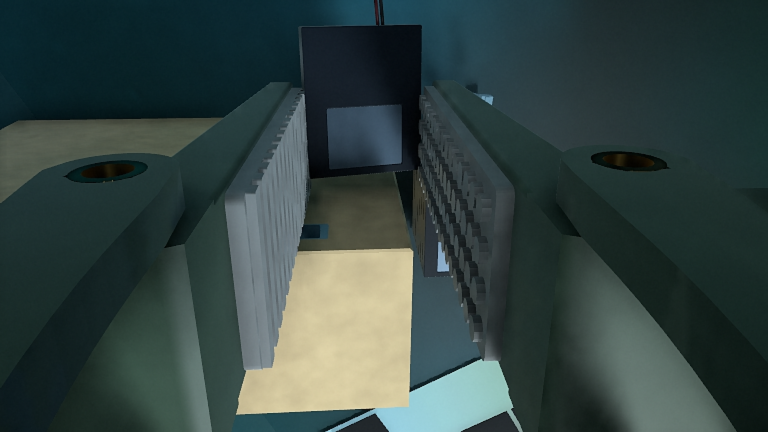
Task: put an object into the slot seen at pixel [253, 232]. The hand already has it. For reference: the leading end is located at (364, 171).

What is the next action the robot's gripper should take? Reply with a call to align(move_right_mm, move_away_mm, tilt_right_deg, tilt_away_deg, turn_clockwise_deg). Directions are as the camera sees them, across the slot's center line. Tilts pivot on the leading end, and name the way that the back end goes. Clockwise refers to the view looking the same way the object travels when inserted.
align(-23.4, -14.7, 0, -5, 12)
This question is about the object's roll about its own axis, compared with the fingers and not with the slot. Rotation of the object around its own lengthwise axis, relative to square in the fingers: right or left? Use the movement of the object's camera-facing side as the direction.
Right
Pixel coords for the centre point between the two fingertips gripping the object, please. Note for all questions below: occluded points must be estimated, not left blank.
(364, 139)
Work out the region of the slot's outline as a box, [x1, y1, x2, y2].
[181, 224, 320, 241]
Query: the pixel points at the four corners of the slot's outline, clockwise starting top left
(189, 228), (320, 224), (319, 238), (181, 241)
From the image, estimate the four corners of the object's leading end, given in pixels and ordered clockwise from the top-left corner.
(306, 173), (413, 164), (420, 169), (309, 179)
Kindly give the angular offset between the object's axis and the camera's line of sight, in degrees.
74°
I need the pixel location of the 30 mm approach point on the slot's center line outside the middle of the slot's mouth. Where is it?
(237, 78)
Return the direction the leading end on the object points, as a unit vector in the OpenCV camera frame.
[0.01, 0.94, 0.34]
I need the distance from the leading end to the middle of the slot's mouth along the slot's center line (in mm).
6.2 mm
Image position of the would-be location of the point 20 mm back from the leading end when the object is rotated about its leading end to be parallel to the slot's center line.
(362, 79)
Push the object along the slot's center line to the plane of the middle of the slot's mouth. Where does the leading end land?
(364, 197)
